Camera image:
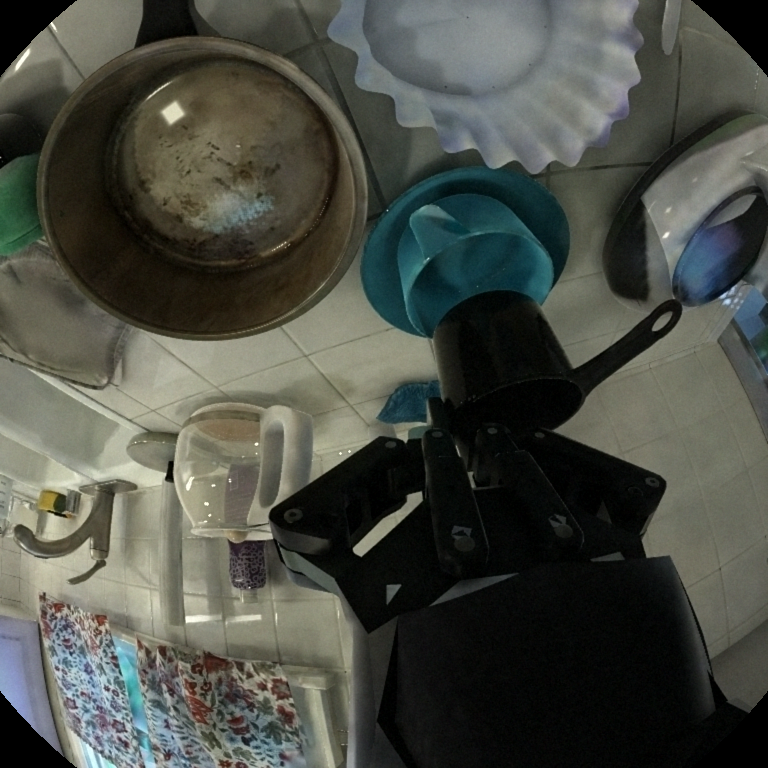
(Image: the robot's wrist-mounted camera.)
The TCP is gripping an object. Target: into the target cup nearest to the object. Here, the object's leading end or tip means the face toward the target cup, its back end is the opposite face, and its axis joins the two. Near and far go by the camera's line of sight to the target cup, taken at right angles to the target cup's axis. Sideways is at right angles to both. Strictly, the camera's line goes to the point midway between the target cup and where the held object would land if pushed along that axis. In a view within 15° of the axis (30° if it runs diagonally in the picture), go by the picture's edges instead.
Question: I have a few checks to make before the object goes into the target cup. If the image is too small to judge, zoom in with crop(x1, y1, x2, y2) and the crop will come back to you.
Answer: crop(390, 170, 700, 480)
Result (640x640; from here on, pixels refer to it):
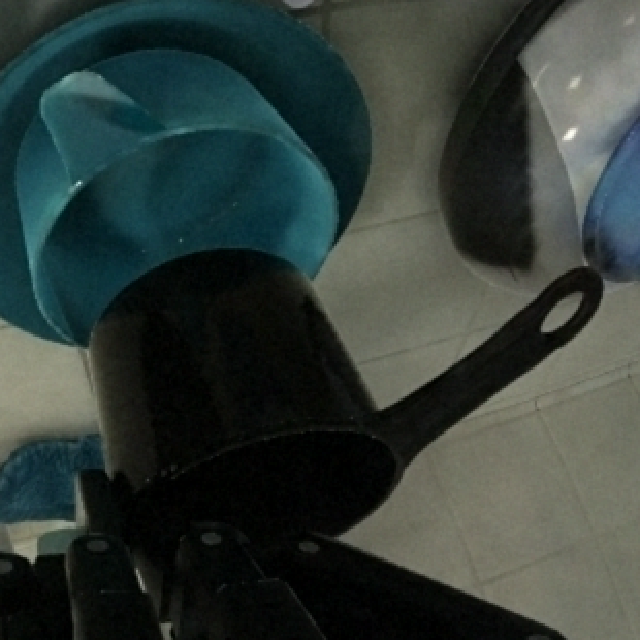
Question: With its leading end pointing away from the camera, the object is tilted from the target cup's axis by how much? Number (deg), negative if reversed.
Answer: 3.8
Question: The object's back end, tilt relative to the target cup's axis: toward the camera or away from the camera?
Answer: toward
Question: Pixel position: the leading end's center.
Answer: (203, 331)
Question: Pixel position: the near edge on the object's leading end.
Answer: (169, 254)
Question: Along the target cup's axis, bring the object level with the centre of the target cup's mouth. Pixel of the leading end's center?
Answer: (188, 295)
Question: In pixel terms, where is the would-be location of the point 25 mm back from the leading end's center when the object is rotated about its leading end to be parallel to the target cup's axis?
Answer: (230, 401)
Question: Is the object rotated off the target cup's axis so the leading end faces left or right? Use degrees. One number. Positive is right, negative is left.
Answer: 1.7
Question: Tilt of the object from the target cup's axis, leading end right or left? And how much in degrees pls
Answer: right, 1.7°
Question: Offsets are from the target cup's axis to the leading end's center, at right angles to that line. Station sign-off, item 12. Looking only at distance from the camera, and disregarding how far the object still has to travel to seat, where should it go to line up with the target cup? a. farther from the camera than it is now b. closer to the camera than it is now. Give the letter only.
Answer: b
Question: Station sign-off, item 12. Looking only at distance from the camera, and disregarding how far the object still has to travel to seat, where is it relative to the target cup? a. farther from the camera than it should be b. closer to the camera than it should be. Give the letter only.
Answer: a
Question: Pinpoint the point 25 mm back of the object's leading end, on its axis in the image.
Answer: (226, 399)
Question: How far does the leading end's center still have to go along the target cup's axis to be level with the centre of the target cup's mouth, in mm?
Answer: 14 mm
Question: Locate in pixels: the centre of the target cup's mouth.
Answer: (193, 259)
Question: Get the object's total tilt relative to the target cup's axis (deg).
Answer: 4.2°
